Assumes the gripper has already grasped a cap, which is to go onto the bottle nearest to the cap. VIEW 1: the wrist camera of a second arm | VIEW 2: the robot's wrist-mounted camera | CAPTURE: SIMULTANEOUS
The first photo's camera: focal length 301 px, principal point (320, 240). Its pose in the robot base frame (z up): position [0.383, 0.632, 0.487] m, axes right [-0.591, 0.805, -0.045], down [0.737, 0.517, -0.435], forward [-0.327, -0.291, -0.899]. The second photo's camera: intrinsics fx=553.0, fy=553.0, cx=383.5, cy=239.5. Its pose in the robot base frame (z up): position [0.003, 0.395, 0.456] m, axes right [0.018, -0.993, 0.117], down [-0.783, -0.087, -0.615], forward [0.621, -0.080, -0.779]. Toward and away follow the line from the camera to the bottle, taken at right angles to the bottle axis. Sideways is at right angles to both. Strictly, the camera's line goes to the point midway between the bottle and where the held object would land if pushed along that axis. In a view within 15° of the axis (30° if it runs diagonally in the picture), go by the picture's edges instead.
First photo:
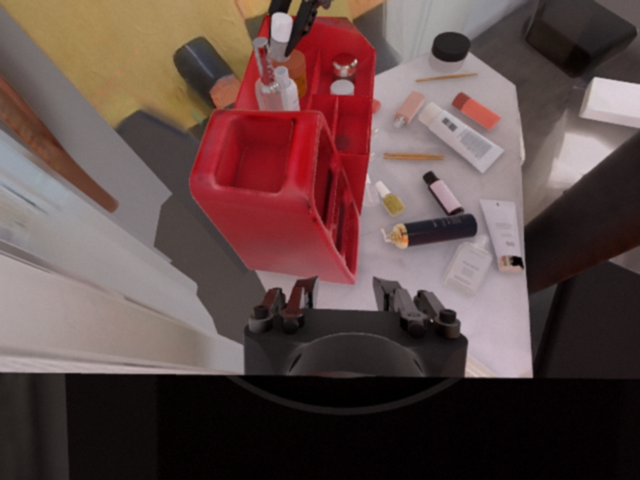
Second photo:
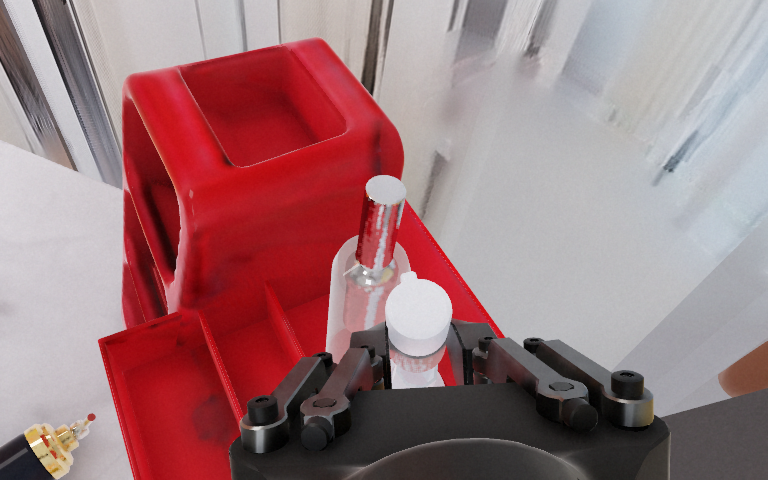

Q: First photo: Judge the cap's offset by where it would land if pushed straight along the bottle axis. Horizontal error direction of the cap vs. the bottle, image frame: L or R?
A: R
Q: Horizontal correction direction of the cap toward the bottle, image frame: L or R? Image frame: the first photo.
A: L
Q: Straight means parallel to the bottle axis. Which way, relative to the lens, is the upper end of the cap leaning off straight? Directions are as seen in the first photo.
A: Away from the lens
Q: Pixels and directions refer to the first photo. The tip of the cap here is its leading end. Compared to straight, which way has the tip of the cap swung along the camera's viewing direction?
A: Toward the camera
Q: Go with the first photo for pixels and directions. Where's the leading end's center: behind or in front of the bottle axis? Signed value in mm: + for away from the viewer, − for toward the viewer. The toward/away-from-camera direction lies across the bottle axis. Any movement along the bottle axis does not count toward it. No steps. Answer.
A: -3.3
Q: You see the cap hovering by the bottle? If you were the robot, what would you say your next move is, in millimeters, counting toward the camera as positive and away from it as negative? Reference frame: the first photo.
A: -3.3 mm
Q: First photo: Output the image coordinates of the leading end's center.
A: (279, 56)
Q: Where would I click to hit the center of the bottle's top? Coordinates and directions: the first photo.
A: (280, 70)
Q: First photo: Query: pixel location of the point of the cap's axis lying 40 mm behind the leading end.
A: (282, 21)
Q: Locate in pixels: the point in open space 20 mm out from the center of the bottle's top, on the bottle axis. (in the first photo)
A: (277, 56)
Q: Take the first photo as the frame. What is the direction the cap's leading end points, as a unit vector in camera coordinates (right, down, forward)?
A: [-0.18, 0.49, 0.85]
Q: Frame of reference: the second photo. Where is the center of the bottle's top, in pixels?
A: (417, 368)
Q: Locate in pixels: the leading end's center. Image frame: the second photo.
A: (416, 344)
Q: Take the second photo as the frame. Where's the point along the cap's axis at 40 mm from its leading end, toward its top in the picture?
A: (418, 312)
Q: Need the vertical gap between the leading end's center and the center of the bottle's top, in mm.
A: 21.2 mm
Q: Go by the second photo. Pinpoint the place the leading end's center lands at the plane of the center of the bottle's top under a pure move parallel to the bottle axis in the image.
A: (408, 366)
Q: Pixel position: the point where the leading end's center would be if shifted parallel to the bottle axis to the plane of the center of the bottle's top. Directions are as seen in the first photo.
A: (282, 72)
